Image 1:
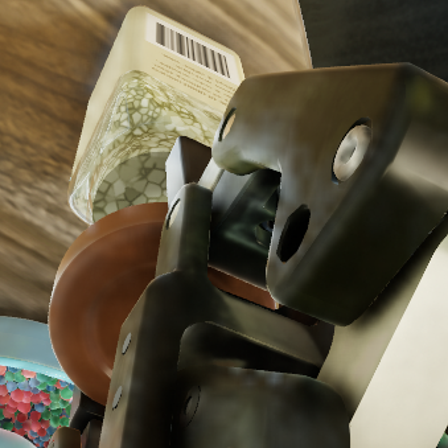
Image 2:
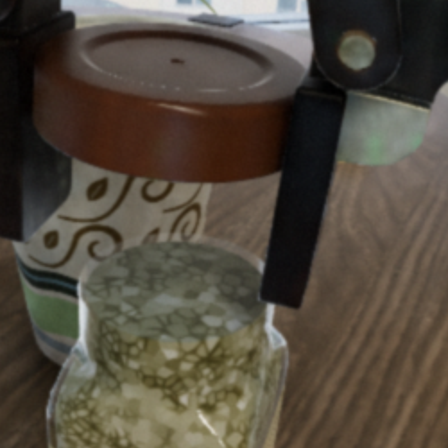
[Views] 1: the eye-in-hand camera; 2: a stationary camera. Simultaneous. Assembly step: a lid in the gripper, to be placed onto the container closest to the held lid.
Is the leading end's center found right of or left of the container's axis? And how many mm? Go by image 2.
2.1 mm left

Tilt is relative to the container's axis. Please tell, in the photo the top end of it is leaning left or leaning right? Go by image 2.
right

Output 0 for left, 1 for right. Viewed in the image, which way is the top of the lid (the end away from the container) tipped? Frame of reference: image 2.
1

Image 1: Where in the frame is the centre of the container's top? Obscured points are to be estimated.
(162,220)

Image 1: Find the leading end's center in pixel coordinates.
(161,301)

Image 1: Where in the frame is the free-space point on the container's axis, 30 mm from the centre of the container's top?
(163,290)

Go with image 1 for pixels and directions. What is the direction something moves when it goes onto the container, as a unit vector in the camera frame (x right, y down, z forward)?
[-0.03, -0.56, 0.83]

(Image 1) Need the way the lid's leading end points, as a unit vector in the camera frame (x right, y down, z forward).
[-0.06, -0.50, 0.87]

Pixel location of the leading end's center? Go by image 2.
(170,123)

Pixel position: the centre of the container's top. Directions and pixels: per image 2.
(178,280)

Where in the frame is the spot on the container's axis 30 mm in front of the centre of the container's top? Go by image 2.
(182,129)

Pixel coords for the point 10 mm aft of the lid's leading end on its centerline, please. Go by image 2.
(176,66)

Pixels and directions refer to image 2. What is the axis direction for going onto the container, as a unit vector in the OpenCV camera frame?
[-0.01, 0.82, 0.57]

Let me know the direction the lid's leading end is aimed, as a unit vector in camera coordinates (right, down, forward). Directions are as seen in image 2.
[-0.09, 0.81, 0.58]

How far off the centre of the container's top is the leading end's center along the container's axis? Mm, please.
31.1 mm

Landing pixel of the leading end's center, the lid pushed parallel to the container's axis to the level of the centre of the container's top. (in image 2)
(166,280)

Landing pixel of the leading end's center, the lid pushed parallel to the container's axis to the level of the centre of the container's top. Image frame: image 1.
(161,227)

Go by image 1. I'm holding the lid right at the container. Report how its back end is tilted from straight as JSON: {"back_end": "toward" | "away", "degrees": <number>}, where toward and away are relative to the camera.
{"back_end": "toward", "degrees": 5}

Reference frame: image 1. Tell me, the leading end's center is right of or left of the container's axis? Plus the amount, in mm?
0.3 mm left
